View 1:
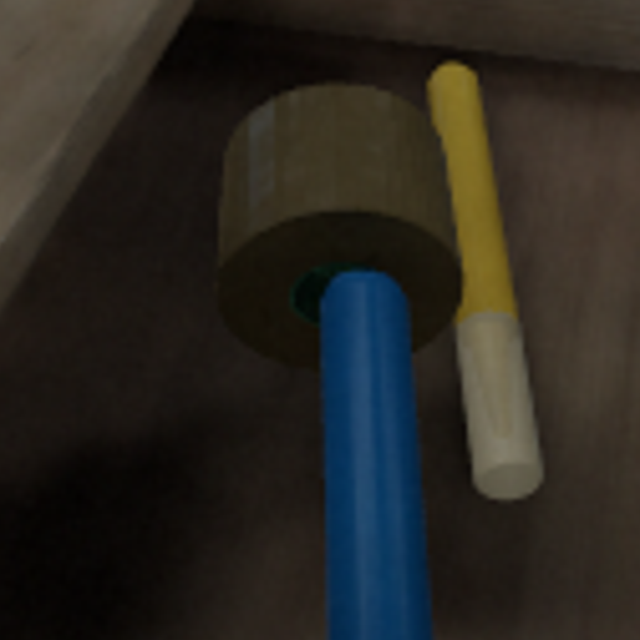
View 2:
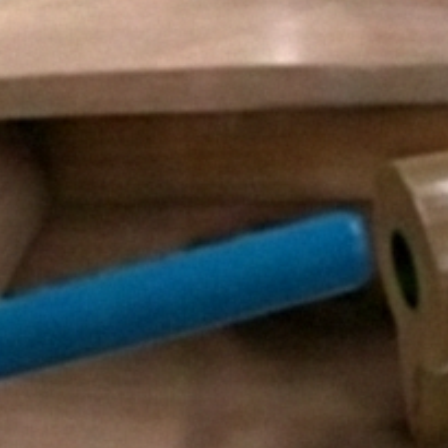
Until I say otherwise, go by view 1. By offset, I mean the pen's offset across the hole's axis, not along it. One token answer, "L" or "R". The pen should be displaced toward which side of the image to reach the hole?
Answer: L
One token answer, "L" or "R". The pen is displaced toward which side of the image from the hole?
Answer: R
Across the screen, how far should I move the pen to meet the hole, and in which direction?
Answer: 4 mm to the left
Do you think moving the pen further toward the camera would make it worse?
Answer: Yes
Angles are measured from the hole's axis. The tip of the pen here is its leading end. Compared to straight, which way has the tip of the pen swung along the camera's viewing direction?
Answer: Toward the camera
